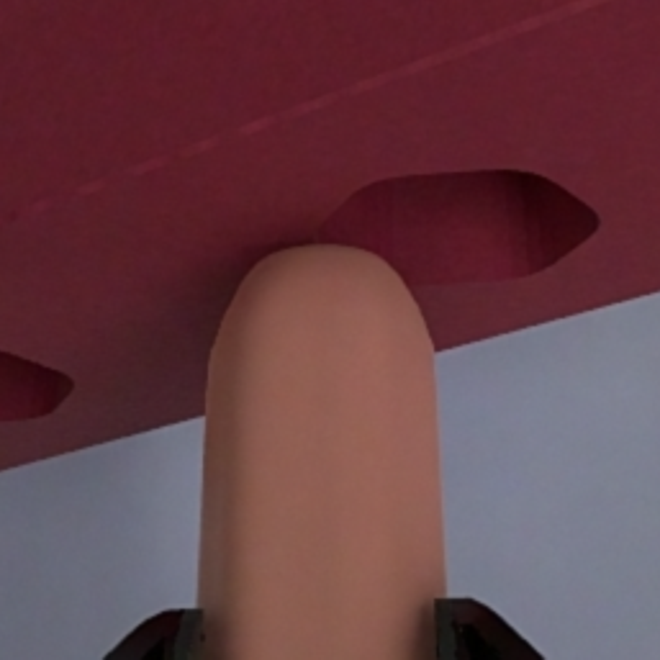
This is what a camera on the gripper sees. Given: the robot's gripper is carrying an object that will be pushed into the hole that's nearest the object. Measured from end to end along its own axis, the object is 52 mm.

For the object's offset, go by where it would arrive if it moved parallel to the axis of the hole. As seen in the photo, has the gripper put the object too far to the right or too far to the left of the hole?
It has put it too far to the left.

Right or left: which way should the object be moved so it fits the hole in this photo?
right

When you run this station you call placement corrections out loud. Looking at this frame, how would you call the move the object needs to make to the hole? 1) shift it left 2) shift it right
2

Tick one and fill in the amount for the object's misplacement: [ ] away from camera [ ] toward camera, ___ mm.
Away from camera, 5.4 mm

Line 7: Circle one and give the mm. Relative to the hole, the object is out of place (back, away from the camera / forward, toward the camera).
Back, away from the camera, 5.4 mm
